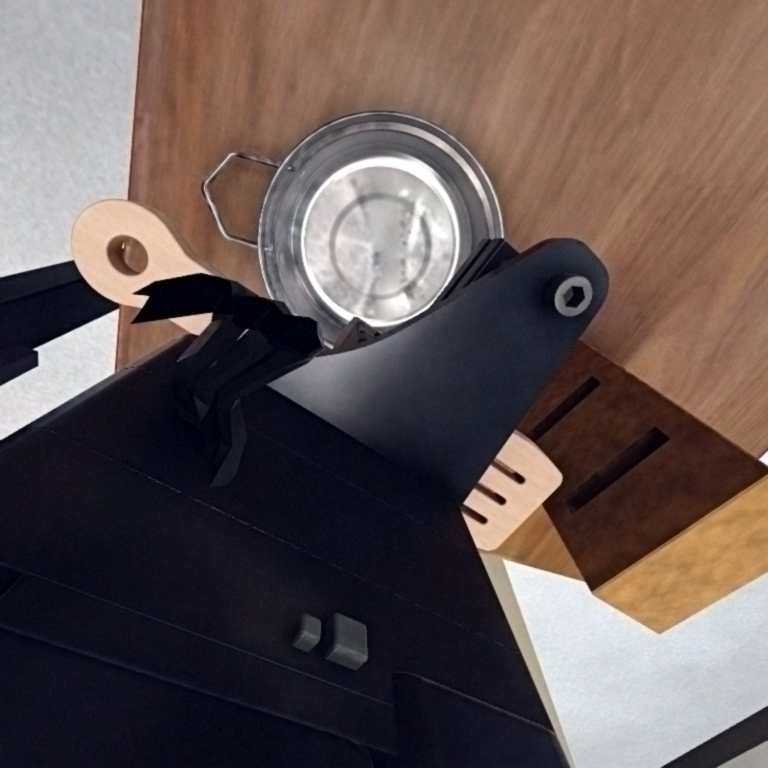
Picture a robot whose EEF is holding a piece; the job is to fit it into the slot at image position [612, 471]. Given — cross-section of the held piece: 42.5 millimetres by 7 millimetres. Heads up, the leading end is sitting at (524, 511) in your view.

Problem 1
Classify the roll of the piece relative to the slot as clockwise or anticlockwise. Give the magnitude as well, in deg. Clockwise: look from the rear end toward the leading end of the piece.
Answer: 6.6 deg anticlockwise
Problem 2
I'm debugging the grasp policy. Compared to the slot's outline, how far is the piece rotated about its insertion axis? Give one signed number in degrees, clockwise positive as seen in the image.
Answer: -6.6°
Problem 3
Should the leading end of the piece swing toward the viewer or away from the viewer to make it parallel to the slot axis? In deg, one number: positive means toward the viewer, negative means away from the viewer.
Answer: -1.6
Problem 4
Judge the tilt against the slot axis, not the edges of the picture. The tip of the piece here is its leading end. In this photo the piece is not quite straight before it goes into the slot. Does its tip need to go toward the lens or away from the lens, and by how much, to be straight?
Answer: Away from the lens, 1.6°
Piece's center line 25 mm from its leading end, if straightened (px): (473, 478)
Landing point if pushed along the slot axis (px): (568, 540)
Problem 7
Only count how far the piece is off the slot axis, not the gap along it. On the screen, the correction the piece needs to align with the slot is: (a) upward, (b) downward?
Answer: (a) upward
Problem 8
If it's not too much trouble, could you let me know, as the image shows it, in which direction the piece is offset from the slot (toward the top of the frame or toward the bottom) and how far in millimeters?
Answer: Toward the bottom of the frame, 30 mm
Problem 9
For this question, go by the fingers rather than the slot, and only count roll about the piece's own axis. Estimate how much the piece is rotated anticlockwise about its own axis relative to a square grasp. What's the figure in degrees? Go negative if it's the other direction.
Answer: 0.2
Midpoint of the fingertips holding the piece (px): (353, 388)
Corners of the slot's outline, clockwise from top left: (562, 499), (654, 426), (670, 438), (572, 514)
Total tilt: 1.7 deg
